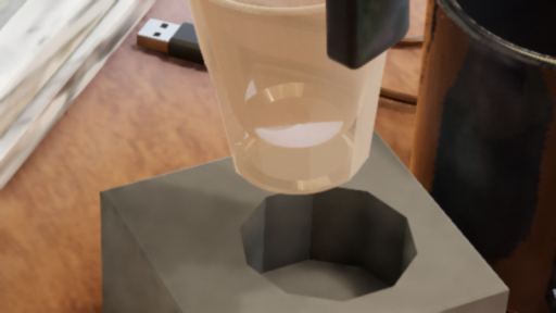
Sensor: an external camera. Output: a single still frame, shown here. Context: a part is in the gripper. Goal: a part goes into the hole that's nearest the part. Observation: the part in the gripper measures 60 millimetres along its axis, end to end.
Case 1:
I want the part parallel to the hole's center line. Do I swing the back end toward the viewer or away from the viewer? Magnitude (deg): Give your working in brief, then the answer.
Lower end at (299, 156)
30 mm back along its center line: (295, 57)
If it were straight, that would be at (305, 61)
The difference has a component of 3.2 px away from the viewer
At about 2.34 px/mm, that's 3.2 / 2.34 = 1.4 mm
Its back end leans asin(1.4 / 30) = 3° that way, so its lower end points toward the viewer
Answer: 3 degrees toward
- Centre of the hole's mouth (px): (328, 240)
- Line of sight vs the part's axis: 55 degrees
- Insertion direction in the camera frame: [-0.04, 0.78, 0.62]
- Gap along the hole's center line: 28.7 mm
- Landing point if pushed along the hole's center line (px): (294, 240)
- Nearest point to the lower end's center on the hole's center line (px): (334, 156)
